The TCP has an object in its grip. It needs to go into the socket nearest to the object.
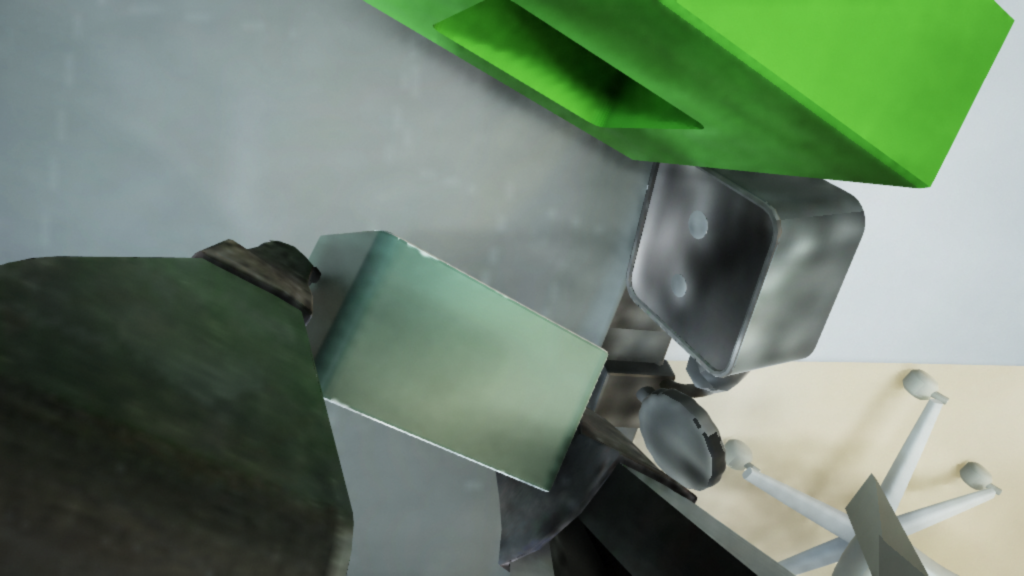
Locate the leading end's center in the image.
(456, 289)
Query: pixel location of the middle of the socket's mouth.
(558, 74)
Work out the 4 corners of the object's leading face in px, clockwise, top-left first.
(318, 233), (386, 226), (616, 354), (500, 328)
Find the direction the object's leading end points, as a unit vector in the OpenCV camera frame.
[0.41, -0.90, 0.16]
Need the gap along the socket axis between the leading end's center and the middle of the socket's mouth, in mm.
39
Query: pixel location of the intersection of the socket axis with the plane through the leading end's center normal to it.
(458, 284)
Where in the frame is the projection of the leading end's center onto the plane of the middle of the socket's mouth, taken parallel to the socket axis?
(567, 56)
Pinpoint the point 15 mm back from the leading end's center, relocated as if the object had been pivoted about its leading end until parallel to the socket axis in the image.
(413, 377)
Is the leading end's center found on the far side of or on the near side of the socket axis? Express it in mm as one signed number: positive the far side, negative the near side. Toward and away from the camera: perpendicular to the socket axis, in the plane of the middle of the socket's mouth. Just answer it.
-12
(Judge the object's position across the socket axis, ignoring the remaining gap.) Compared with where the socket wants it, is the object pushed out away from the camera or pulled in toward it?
Pulled in
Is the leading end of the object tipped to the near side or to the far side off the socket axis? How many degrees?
12° to the far side
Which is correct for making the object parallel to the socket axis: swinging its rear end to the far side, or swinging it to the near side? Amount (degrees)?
12° to the far side
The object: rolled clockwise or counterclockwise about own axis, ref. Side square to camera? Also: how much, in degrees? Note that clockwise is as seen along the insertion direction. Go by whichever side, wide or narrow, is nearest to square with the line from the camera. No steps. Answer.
22° clockwise
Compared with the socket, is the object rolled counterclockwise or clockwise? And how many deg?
2° clockwise
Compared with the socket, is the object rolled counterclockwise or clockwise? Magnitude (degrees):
2° clockwise
